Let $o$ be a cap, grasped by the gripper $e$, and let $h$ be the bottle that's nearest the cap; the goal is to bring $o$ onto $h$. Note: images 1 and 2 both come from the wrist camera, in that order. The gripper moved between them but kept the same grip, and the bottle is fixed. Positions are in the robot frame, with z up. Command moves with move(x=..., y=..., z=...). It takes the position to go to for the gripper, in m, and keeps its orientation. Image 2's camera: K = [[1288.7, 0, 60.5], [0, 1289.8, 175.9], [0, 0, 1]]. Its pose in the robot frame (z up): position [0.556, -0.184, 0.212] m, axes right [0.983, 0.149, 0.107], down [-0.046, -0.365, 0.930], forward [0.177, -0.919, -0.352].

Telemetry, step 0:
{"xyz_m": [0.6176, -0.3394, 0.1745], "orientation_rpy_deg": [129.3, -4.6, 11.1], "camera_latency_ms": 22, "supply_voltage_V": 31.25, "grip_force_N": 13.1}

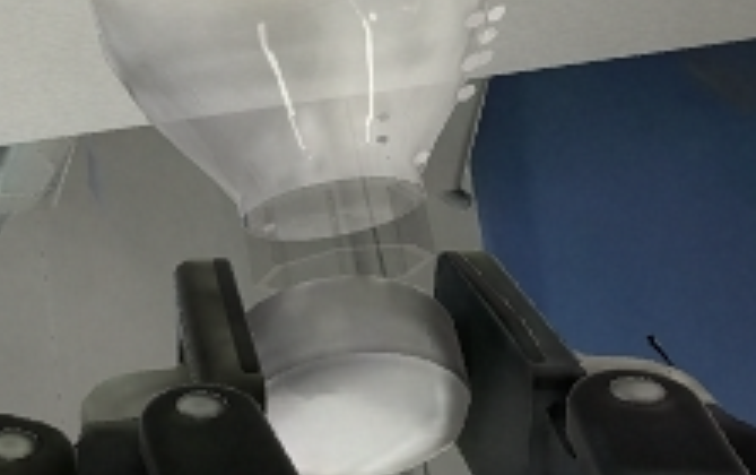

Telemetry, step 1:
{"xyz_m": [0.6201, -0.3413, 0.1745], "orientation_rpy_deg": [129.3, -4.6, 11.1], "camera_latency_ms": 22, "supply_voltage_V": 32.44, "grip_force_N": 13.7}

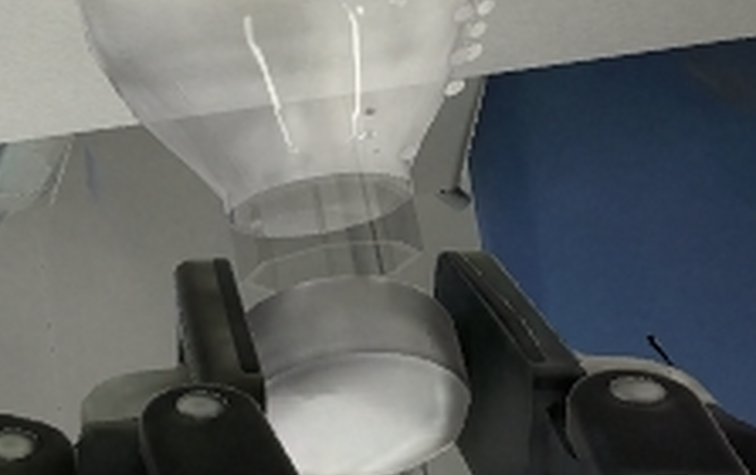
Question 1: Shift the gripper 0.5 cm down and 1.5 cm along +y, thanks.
move(x=0.6201, y=-0.3263, z=0.1695)
